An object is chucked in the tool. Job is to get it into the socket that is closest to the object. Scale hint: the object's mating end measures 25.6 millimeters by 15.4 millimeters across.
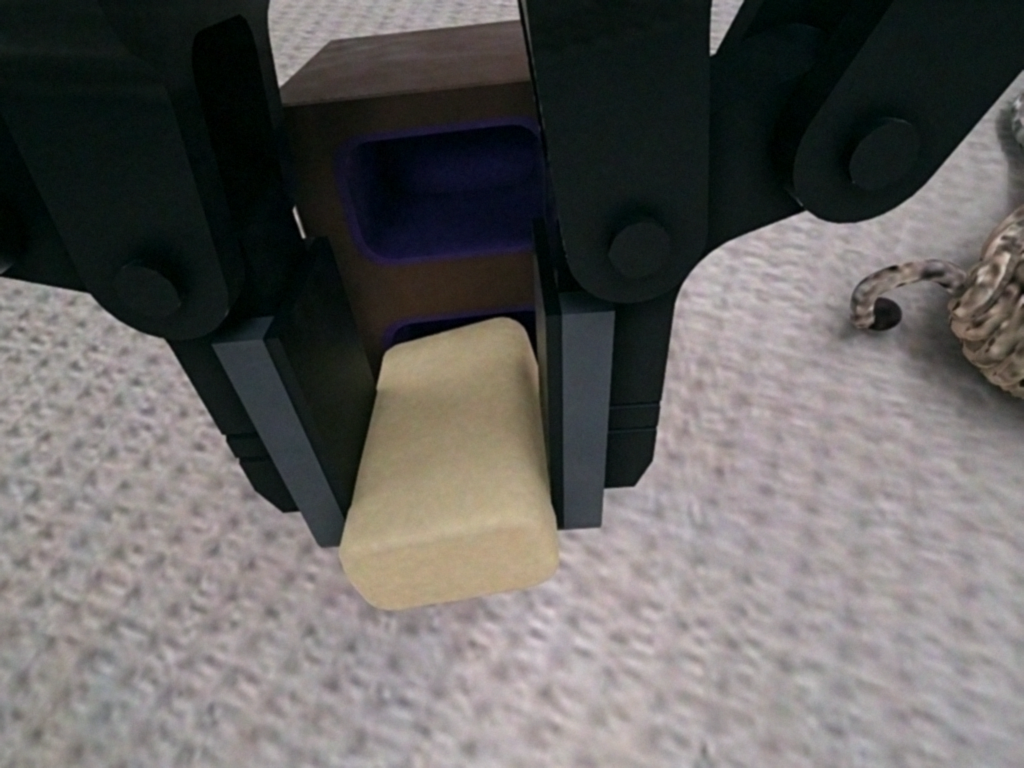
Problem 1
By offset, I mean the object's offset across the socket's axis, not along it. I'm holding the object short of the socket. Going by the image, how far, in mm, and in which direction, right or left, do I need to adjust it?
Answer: 2.4 mm, right

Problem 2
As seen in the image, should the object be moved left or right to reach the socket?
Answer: Right

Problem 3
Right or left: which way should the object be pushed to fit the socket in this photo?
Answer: It should be pushed to the right.

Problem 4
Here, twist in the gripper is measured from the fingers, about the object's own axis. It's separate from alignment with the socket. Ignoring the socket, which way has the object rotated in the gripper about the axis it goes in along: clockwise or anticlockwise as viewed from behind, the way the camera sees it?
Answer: anticlockwise

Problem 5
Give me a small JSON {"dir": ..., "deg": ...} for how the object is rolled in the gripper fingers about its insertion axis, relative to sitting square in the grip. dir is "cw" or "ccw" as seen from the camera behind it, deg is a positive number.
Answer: {"dir": "ccw", "deg": 11}

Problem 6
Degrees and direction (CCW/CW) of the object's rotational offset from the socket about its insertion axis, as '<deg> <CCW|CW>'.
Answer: 11 CCW
